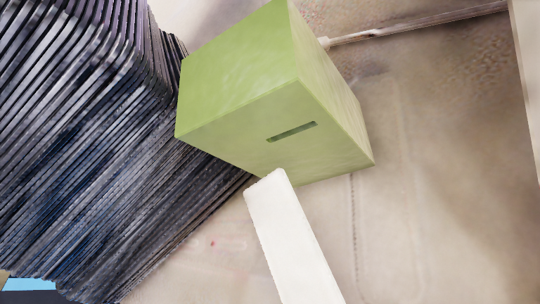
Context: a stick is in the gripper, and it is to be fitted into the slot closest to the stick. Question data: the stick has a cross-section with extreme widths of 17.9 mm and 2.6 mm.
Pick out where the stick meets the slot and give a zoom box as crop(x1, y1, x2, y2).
crop(140, 24, 420, 304)
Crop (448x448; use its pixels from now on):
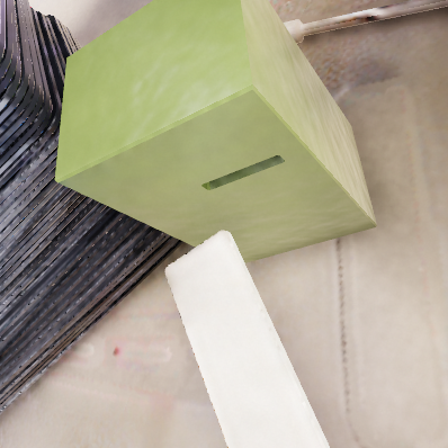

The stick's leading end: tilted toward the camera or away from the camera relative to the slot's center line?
Away

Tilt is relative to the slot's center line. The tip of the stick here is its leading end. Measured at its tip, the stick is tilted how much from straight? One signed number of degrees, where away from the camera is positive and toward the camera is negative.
+2.5°

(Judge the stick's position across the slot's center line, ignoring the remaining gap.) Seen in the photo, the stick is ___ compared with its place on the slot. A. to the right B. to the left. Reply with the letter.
B

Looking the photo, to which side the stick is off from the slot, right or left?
Left

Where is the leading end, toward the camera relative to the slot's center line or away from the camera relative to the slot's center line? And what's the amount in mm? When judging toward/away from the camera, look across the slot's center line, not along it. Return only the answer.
12.7 mm away

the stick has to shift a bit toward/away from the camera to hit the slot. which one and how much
toward, 12.7 mm

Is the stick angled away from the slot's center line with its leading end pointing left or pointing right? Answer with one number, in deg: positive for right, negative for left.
-17.6

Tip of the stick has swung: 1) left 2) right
1

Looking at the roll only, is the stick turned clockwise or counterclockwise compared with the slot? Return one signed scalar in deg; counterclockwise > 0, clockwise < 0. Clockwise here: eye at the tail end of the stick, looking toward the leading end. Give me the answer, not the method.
-0.4
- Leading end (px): [195, 249]
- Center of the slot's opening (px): [241, 173]
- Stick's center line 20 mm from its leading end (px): [230, 333]
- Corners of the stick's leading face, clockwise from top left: [162, 268], [223, 227], [229, 229], [168, 270]
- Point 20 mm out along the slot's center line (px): [252, 265]
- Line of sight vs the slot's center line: 59.8°
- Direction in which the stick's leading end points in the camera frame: [-0.36, -0.80, 0.47]
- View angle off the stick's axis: 66.4°
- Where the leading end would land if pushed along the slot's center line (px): [192, 205]
